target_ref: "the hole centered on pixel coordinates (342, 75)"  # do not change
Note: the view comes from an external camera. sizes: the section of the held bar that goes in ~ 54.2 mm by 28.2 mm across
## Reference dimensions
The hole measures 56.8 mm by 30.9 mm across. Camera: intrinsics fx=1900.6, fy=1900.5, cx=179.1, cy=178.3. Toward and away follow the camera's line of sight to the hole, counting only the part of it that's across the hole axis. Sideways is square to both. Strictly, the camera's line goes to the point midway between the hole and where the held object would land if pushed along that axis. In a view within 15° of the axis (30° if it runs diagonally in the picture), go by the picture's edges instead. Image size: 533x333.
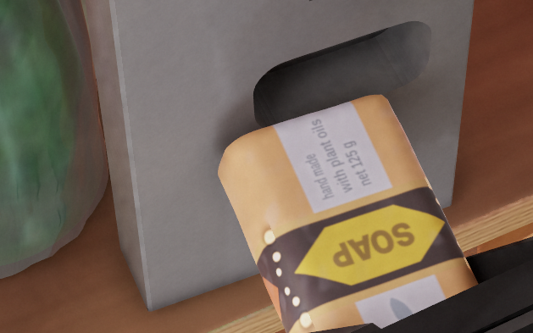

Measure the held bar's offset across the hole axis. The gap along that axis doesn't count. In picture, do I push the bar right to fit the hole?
Yes
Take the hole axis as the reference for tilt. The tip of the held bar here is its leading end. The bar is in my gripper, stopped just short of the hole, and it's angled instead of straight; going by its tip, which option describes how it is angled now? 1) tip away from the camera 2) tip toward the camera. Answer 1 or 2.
2
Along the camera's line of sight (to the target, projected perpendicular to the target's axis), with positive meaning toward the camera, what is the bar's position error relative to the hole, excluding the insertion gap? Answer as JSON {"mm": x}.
{"mm": -3.2}
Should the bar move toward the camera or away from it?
toward
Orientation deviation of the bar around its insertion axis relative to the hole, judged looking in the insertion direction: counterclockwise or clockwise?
clockwise
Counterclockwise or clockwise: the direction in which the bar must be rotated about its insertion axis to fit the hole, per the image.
counterclockwise
